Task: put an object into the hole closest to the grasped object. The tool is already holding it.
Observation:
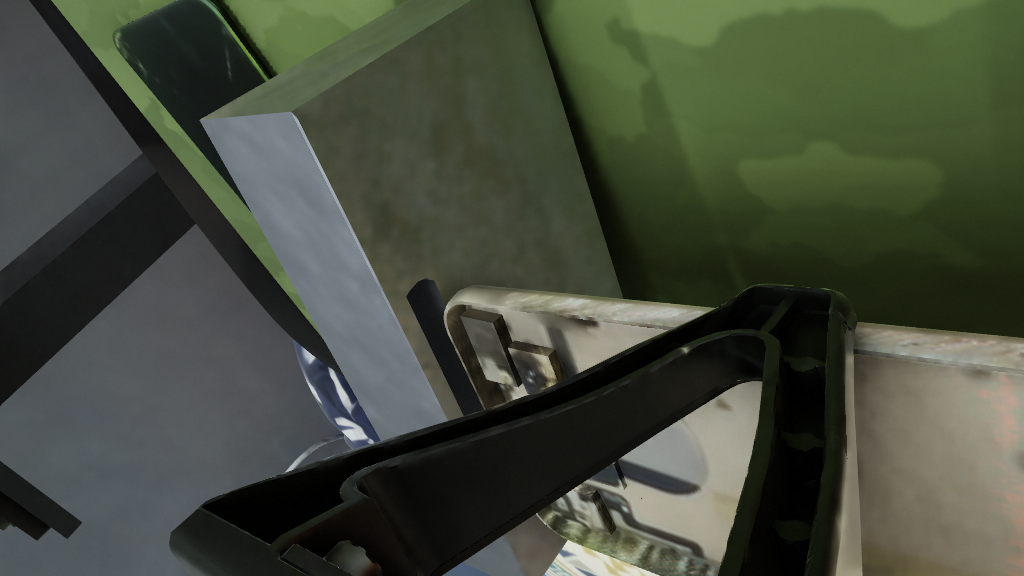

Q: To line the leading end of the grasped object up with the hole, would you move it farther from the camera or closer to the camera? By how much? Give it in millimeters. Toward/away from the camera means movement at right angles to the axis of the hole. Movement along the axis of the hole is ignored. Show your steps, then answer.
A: Leading end at [497, 413], hole at [476, 409]
Gap along the axis ≈ 3.9 mm
Pushed straight in, it lands at [483, 410]
Its miss has a component of 7.0 px farther from the camera
Scale that way ≈ 3.04 px/mm
Offset = 7.0 / 3.04 = 2.3 mm
=> 2.3 mm closer
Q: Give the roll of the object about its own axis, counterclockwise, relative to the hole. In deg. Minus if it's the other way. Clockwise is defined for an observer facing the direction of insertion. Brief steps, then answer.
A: Across its leading end, its midline runs from [488, 423] to [506, 404]
Matched to the hole, that would run from [488, 423] to [505, 404]
So it's rolled about 2° clockwise
=> -2
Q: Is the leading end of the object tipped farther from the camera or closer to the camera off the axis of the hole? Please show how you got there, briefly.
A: If it were straight, the object would be seen about 51° from end-on
It's seen about 46° from end-on
Its rear end leans 51 - 46 = 5° closer to the camera, so its leading end points farther from the camera
=> Farther
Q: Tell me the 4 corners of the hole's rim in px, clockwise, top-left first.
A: [404, 293], [429, 270], [534, 501], [516, 525]
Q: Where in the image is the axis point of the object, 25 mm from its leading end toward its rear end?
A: [589, 437]
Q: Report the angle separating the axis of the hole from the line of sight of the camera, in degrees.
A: 49
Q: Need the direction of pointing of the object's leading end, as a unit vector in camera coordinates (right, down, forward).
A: [-0.71, -0.07, 0.70]
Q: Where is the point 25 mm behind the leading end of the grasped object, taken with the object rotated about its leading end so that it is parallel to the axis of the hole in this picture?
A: [594, 439]
